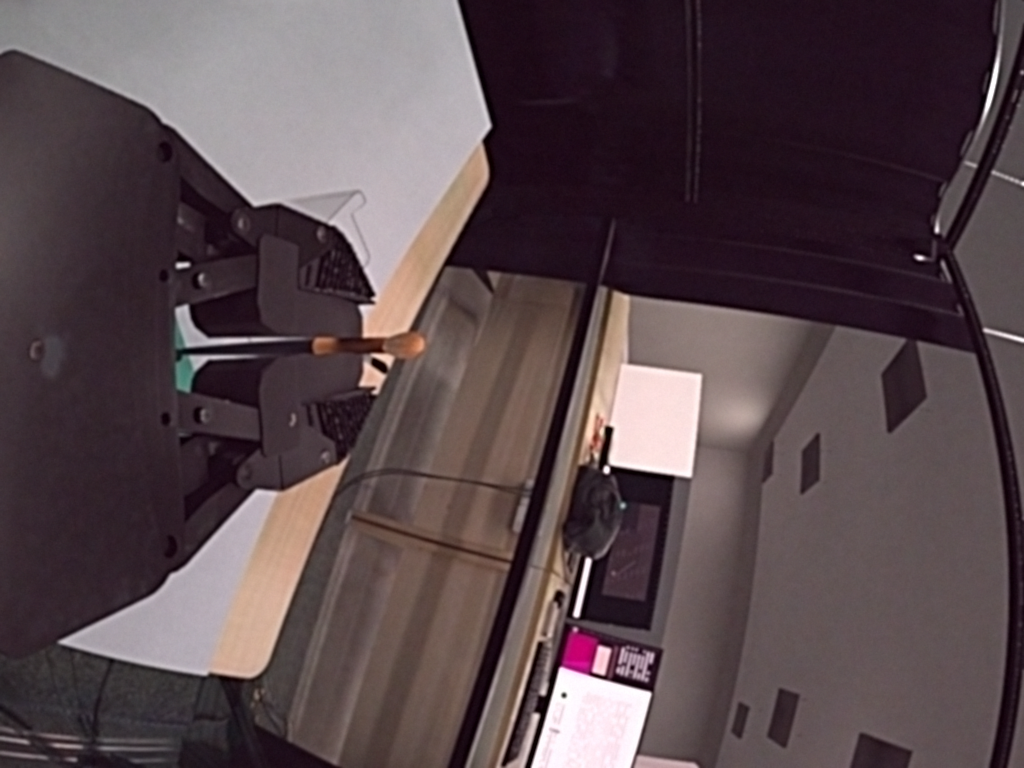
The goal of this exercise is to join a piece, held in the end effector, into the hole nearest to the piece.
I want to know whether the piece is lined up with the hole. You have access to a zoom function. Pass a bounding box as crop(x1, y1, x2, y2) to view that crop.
crop(150, 310, 250, 410)
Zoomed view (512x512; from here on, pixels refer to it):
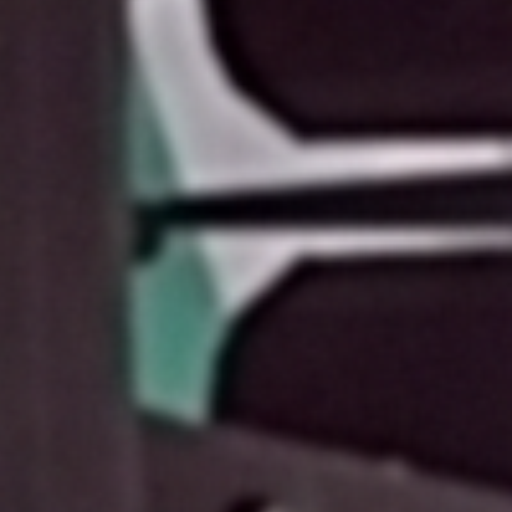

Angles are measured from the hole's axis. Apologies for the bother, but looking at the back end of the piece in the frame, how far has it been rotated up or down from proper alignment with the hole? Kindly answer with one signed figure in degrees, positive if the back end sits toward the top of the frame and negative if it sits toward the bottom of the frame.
+6°

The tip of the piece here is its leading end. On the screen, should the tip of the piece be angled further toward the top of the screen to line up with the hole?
Yes

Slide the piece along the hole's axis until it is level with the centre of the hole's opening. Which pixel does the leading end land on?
[139, 209]

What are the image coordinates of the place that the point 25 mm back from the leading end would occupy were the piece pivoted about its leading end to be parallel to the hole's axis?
[279, 234]

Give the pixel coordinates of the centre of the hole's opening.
[140, 232]

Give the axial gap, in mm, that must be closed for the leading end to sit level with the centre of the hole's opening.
5.0 mm

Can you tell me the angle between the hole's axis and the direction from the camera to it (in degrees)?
32

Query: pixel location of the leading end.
[161, 213]

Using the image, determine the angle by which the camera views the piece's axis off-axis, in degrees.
33

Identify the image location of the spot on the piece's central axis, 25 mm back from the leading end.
[282, 208]

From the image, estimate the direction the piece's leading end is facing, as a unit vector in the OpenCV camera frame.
[-0.95, -0.02, 0.30]
